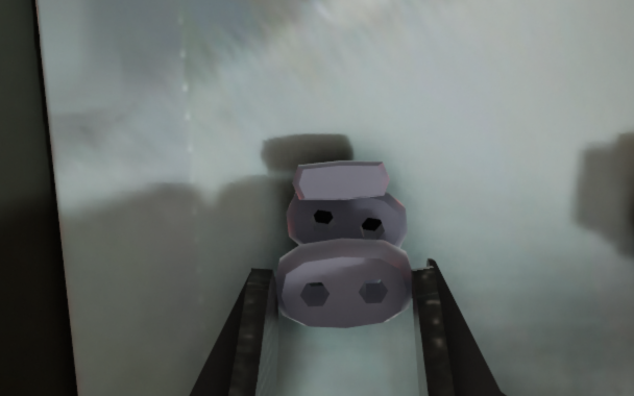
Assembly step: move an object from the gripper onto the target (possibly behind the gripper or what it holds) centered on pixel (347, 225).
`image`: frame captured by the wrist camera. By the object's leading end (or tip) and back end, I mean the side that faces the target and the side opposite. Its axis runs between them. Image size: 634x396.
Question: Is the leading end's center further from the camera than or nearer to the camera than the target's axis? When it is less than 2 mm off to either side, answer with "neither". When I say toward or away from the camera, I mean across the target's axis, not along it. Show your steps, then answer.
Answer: Leading end at (344, 273), target at (347, 225)
Gap along the axis ≈ 10.9 mm
Pushed straight on, it lands at (344, 254)
Its miss has a component of 28.8 px further from the camera
Scale that way ≈ 5.41 px/mm
Offset = 28.8 / 5.41 = 5.3 mm
Answer: Further

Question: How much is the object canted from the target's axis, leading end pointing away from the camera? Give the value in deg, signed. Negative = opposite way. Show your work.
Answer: If it were straight, the object would be seen about 18° from end-on
It's seen about 25° from end-on
Its back end leans 25 - 18 = 7° further from the camera, so its leading end points nearer to the camera
Answer: -7

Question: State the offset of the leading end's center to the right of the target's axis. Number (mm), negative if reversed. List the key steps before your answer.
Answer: Leading end at (344, 273), target at (347, 225)
Gap along the axis ≈ 10.9 mm
Pushed straight on, it lands at (344, 254)
Its miss has a component of 3.3 px to the left
Scale that way ≈ 5.58 px/mm
Offset = 3.3 / 5.58 = 0.6 mm
Answer: -0.6
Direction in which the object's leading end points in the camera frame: [-0.04, -0.26, 0.96]
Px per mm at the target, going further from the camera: 5.4
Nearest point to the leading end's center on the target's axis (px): (348, 241)
